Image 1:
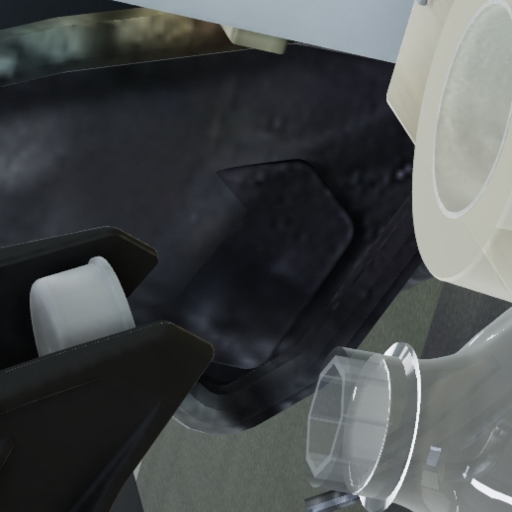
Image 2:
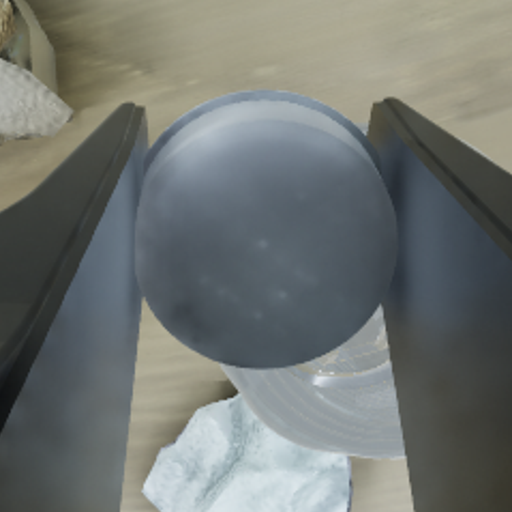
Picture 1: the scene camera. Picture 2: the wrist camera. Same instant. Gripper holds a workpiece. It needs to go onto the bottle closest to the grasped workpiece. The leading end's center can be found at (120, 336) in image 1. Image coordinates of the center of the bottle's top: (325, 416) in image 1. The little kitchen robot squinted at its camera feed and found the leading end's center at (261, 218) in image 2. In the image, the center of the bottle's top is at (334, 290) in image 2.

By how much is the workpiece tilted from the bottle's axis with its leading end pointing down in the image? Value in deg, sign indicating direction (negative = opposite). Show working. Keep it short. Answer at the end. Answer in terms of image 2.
Leading end at (261, 218)
10 mm back along its center line: (265, 245)
If it were straight, that would be at (239, 211)
The difference has a component of 34.4 px down in the image
At about 9.84 px/mm, that's 34.4 / 9.84 = 3.5 mm
Its back end leans asin(3.5 / 10) = 20° that way, so its leading end points up in the image
So: -20
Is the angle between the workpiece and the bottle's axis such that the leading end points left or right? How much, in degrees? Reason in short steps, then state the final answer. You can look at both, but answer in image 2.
Leading end at (261, 218)
10 mm back along its center line: (265, 245)
If it were straight, that would be at (239, 211)
The difference has a component of 23.8 px right
At about 9.77 px/mm, that's 23.8 / 9.77 = 2.4 mm
Its back end leans asin(2.4 / 10) = 14° that way, so its leading end points left
So: left, 14°
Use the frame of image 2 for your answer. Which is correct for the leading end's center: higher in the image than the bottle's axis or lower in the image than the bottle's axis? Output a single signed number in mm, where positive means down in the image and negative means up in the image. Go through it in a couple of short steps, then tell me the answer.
Leading end at (261, 218), bottle at (334, 290)
Gap along the axis ≈ 39.3 mm
Pushed straight on, it lands at (322, 236)
Its miss has a component of 54.0 px up in the image
Scale that way ≈ 6.95 px/mm
Offset = 54.0 / 6.95 = 7.8 mm
So: -7.8
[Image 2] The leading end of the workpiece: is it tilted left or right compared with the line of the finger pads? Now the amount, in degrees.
0°
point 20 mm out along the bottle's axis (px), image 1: (216, 397)
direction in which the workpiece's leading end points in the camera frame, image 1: [0.91, -0.24, 0.35]
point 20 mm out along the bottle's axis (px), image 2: (309, 289)
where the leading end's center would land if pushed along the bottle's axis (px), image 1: (337, 375)
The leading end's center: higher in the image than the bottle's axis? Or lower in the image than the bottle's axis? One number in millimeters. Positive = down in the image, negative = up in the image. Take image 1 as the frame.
-7.4
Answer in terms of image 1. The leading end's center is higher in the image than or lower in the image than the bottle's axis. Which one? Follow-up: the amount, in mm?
higher, 7.4 mm
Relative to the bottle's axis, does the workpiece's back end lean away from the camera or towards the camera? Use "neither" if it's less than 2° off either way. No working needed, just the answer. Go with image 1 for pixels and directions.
neither
